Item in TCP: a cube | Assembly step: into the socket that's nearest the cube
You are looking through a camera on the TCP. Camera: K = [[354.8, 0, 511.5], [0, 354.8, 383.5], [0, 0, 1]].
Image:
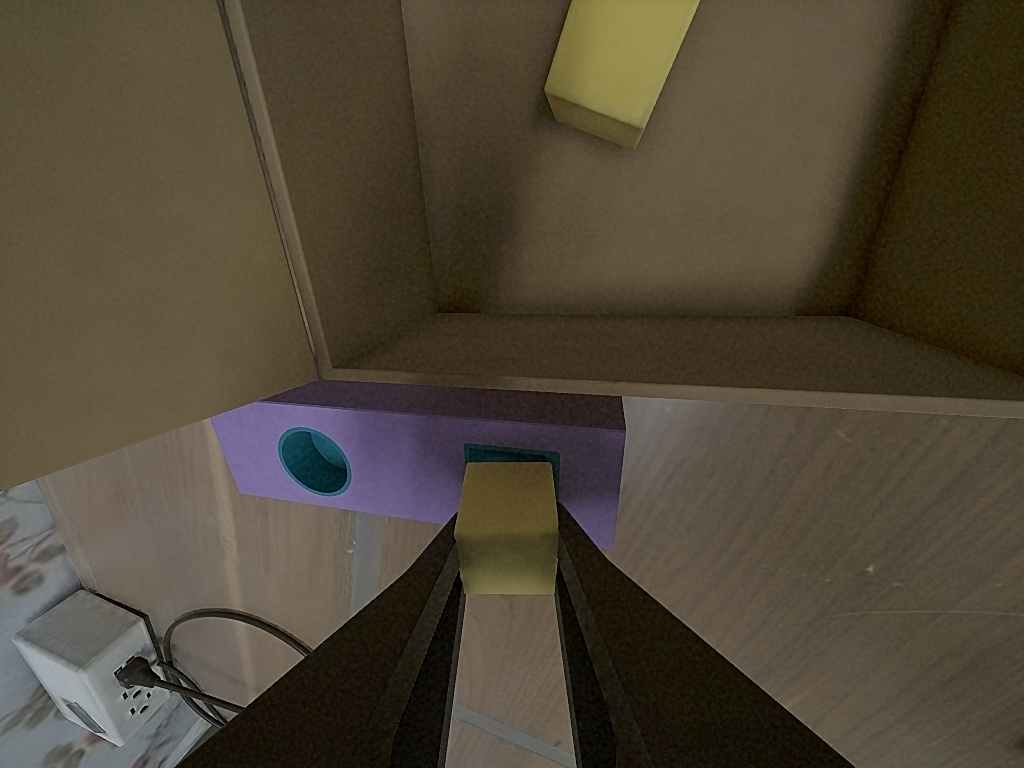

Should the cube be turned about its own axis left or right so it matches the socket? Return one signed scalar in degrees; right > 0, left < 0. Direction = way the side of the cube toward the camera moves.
-1.6
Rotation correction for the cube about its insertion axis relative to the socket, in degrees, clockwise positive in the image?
-1.6
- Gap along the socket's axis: 5 mm
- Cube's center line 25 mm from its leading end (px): [507, 564]
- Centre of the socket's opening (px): [511, 487]
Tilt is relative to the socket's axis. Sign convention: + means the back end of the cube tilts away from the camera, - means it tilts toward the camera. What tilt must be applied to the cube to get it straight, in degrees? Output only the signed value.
-2.8
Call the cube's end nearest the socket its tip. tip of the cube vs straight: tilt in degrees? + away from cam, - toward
-2.8°
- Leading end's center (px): [509, 491]
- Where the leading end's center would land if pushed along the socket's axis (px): [513, 482]
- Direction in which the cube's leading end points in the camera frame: [0.02, -0.49, 0.87]
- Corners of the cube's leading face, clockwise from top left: [466, 461], [551, 460], [548, 519], [472, 519]
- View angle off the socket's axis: 41.4°
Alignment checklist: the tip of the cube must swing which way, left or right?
right
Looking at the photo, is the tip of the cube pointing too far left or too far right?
It's pointing too far left.
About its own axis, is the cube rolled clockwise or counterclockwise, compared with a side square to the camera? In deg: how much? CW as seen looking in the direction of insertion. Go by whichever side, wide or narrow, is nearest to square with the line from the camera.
Counterclockwise, 2.4°
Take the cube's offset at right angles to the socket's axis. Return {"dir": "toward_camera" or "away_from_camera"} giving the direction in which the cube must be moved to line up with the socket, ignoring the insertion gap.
{"dir": "away_from_camera"}
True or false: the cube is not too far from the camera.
True
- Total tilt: 13.2°
